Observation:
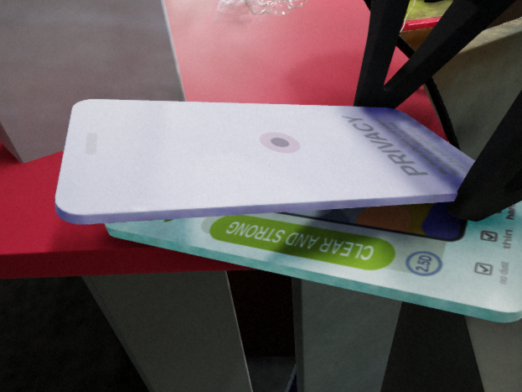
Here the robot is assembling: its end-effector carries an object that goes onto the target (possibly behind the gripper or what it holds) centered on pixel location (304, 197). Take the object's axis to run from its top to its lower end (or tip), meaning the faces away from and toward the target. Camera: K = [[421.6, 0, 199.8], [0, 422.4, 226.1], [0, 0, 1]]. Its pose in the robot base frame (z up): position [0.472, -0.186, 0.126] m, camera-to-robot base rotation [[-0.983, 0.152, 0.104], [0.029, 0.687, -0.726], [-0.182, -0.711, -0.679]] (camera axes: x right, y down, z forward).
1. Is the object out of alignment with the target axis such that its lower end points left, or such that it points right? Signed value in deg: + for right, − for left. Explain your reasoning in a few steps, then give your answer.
Lower end at [278, 152]
10 mm back along its center line: [285, 126]
If it were straight, that would be at [276, 127]
The difference has a component of 9.0 px right
At about 3.0 px/mm, that's 9.0 / 3.0 = 3.0 mm
Its top leans asin(3.0 / 10) = 17° that way, so its lower end points left
=> -17
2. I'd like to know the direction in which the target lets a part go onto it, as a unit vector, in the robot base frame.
[0.00, 0.00, -1.00]
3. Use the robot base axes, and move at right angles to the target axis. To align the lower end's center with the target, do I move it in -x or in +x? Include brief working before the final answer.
Move right ≈ 9.2 mm, along [-0.99, 0.16, 0.00]
Move away from the camera ≈ 6.7 mm, along [-0.16, -0.99, 0.00]
x: 9.2 × -0.99 + 6.7 × -0.16 = -10.2 mm
=> -x
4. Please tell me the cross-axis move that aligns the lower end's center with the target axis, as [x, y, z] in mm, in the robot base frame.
[-10.2, -5.1, 0.0]
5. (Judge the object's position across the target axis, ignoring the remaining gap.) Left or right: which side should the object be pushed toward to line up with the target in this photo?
right
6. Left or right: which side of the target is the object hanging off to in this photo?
left
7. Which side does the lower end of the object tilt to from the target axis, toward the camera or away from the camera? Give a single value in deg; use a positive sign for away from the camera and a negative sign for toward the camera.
-6
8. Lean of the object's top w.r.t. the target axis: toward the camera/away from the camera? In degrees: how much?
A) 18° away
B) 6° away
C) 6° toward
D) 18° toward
B
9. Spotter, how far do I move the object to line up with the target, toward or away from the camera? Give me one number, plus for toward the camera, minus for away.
-6.7 mm
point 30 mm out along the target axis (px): [303, 133]
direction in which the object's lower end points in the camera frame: [-0.13, 0.76, 0.64]
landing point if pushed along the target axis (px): [281, 209]
